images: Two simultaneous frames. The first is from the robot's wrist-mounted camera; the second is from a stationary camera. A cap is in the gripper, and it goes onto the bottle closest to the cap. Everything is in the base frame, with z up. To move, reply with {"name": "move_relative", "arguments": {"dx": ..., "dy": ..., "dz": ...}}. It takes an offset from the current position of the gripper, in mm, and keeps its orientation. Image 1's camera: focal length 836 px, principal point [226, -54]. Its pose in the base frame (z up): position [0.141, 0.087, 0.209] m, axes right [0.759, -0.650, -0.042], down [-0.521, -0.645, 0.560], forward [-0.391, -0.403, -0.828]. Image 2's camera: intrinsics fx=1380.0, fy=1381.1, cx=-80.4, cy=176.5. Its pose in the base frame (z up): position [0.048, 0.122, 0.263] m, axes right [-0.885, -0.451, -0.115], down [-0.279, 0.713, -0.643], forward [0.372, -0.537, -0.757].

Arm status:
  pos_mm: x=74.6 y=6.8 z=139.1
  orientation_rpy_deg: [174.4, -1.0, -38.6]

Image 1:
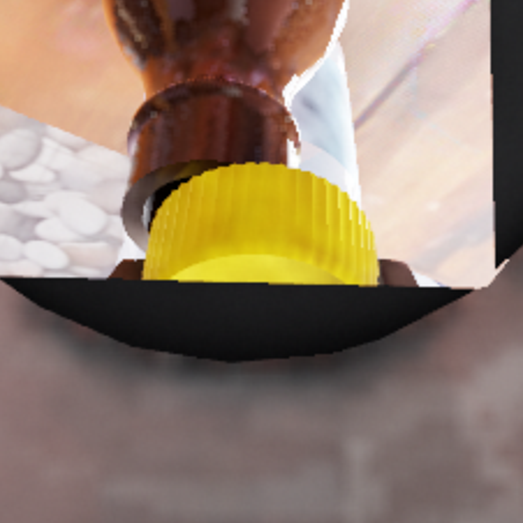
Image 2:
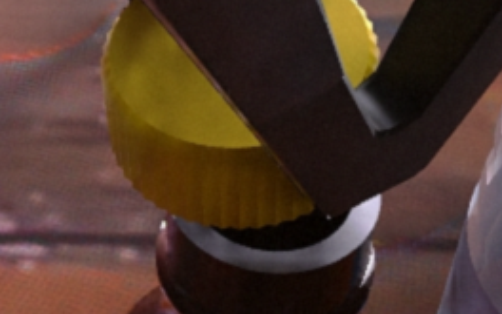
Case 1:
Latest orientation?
[174.4, -1.0, -38.6]
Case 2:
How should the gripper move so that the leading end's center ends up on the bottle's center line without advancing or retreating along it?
{"name": "move_relative", "arguments": {"dx": -5.9, "dy": 4.8, "dz": 0.0}}
